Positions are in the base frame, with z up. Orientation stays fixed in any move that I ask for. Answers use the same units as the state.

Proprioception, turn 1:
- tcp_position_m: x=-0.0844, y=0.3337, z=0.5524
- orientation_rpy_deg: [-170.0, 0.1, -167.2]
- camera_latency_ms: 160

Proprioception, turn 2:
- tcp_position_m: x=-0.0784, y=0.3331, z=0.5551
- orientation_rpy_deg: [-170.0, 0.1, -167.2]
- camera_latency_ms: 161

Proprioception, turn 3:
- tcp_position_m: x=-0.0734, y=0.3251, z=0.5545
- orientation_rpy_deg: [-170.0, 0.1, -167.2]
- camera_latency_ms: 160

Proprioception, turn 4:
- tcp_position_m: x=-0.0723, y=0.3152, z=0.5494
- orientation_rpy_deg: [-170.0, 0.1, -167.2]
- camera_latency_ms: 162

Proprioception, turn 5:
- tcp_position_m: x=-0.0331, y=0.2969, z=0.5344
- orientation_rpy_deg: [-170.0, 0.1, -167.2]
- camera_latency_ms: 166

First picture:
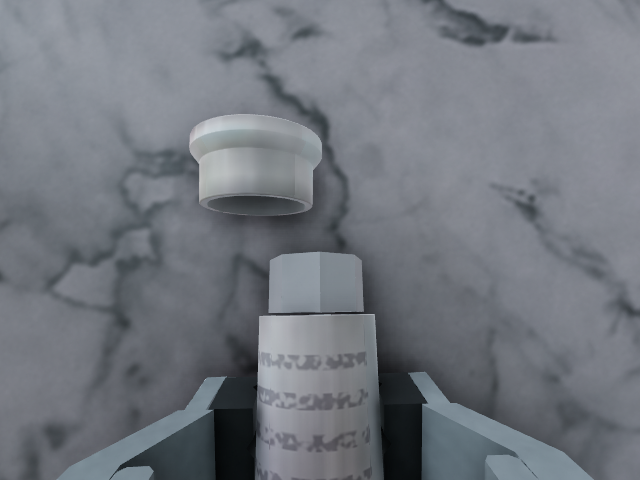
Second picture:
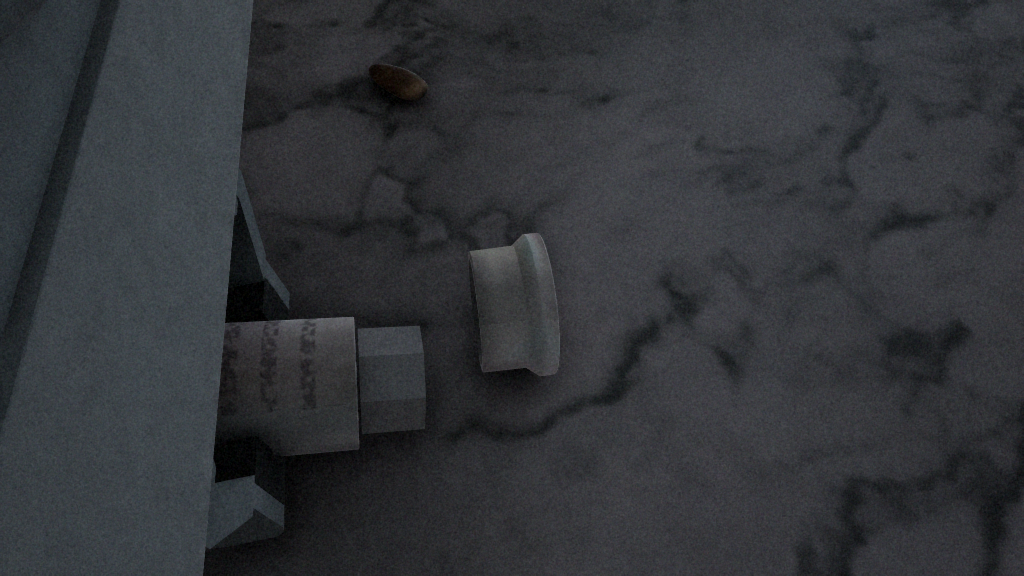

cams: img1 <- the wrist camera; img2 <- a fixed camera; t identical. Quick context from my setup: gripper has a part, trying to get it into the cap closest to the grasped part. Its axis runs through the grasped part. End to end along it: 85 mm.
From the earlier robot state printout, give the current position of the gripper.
x=-0.0331, y=0.2969, z=0.5344
